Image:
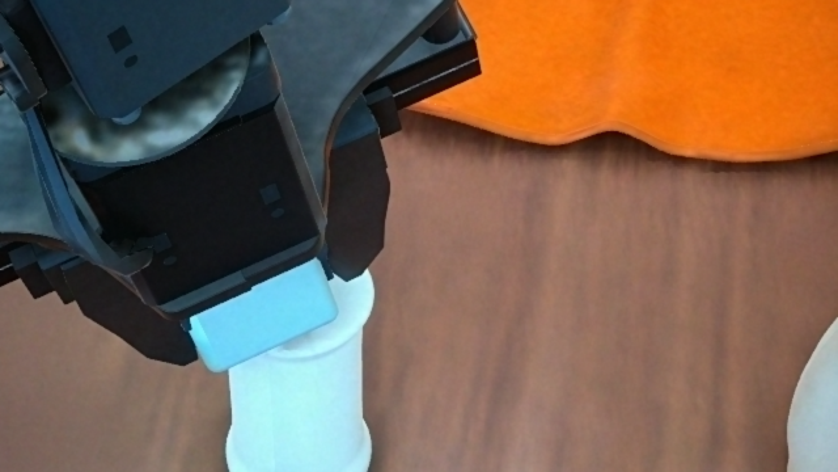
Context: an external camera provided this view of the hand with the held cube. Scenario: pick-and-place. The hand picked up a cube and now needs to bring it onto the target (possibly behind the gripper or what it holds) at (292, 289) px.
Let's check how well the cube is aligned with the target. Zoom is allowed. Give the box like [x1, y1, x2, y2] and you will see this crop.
[30, 32, 470, 472]
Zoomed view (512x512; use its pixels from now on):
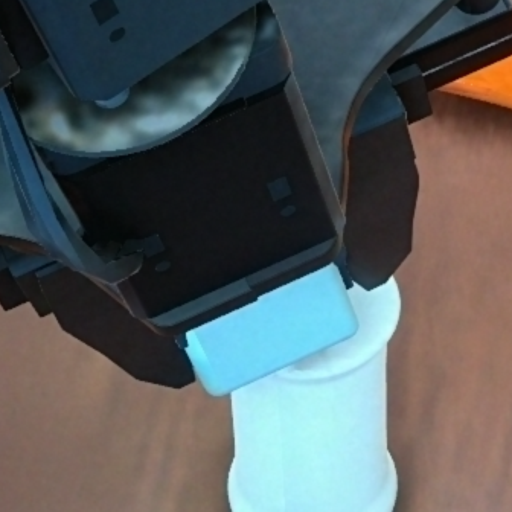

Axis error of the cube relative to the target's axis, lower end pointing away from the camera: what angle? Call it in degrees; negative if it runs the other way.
3

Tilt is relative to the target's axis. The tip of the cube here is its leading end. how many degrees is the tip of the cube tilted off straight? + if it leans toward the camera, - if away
-3°

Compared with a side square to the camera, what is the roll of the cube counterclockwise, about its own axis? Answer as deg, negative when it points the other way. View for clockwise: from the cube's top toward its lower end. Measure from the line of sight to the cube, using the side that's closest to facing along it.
0

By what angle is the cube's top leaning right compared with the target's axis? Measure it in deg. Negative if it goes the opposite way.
-13

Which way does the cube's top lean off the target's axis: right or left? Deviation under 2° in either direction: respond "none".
Left

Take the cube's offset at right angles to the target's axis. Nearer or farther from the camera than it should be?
nearer
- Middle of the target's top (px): (304, 299)
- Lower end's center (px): (264, 313)
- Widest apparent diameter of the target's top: 191 px
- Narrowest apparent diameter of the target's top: 142 px
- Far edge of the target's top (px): (300, 229)
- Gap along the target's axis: 3.2 mm
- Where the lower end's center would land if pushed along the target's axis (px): (264, 327)
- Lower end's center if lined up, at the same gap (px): (304, 286)
